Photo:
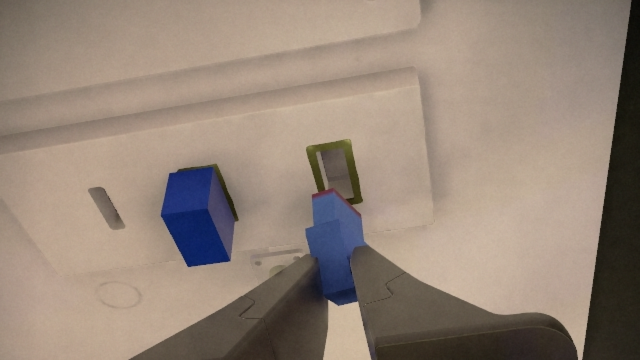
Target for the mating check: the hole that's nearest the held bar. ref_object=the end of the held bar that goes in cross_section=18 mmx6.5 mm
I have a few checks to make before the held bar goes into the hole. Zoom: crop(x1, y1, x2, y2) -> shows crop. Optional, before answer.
crop(200, 80, 450, 330)
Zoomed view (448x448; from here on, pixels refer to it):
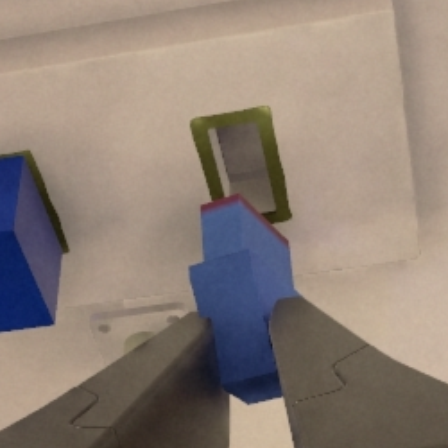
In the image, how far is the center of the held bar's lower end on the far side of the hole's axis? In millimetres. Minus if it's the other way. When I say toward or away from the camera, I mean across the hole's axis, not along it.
6
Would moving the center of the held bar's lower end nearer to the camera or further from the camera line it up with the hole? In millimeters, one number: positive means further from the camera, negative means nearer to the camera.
-6
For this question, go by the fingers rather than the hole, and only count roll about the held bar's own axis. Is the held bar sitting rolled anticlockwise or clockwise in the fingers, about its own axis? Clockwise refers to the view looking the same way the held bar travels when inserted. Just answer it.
Anticlockwise
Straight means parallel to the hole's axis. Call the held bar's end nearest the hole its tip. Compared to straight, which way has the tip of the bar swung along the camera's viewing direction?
Toward the camera
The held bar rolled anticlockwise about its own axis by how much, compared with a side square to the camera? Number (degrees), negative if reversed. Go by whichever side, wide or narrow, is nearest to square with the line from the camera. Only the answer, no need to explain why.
23
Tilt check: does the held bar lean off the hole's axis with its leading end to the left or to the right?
Left
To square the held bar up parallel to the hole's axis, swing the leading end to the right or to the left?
Right
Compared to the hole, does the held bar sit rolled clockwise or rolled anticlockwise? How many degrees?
Anticlockwise, 17°
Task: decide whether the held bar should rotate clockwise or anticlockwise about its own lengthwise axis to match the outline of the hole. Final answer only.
Clockwise
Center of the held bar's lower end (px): (245, 224)
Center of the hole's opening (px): (243, 173)
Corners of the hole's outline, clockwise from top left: (205, 129), (257, 121), (277, 214), (230, 221)
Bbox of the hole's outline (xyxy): [205, 121, 277, 221]
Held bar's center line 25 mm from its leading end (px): (261, 381)
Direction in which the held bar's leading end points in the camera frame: [-0.07, -0.86, 0.51]
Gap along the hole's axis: 5 mm
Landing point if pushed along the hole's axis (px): (244, 200)
